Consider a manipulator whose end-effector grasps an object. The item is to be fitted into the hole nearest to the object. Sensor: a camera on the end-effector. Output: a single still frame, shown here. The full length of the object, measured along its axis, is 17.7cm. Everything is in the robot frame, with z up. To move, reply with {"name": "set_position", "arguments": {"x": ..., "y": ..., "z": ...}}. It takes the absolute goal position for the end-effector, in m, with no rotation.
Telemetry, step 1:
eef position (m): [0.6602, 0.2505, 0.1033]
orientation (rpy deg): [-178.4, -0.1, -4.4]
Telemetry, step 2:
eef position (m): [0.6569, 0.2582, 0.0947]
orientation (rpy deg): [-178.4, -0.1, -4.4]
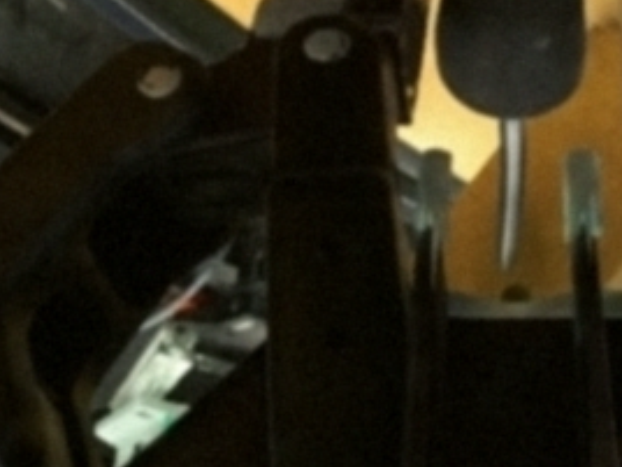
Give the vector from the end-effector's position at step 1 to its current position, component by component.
[-0.0033, 0.0077, -0.0086]
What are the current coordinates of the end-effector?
[0.6569, 0.2582, 0.0947]
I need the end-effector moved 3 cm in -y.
{"name": "set_position", "arguments": {"x": 0.6569, "y": 0.2282, "z": 0.0947}}
